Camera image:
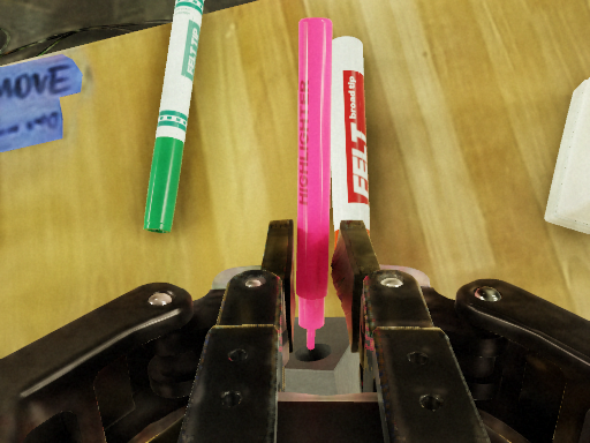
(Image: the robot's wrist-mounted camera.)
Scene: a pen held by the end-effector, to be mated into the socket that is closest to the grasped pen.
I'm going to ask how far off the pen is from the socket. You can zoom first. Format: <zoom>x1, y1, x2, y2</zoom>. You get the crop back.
<zoom>210, 240, 380, 410</zoom>
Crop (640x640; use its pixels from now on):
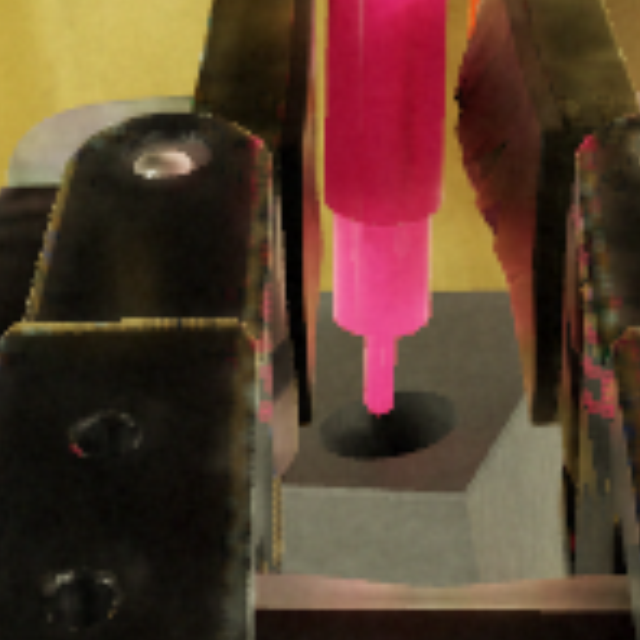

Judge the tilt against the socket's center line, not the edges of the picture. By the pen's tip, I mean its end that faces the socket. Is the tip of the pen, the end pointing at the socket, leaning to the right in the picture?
No

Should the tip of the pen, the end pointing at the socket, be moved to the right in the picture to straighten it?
Yes

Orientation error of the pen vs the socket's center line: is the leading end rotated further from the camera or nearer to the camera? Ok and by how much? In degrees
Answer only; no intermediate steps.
7.9° further

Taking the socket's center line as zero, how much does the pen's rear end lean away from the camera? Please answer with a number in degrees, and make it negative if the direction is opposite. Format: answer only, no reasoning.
-7.9

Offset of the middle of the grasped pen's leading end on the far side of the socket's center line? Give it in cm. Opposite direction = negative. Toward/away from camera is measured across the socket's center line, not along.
-0.2

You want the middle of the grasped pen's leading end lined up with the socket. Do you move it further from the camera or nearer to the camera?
Further

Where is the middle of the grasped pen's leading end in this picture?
(379, 412)

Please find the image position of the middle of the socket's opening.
(388, 423)

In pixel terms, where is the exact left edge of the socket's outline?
(316, 437)

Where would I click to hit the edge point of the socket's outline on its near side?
(394, 457)

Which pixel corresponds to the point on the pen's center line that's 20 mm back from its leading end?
(382, 198)

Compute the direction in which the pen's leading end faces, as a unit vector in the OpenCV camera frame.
[0.00, 0.95, 0.30]

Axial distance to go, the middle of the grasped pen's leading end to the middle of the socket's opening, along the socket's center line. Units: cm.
0.2 cm

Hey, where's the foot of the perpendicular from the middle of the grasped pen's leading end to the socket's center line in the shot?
(383, 399)

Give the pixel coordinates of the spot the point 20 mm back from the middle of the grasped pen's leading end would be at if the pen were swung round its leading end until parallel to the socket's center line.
(339, 190)

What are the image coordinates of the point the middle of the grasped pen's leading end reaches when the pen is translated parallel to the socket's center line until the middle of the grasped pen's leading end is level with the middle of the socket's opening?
(383, 437)
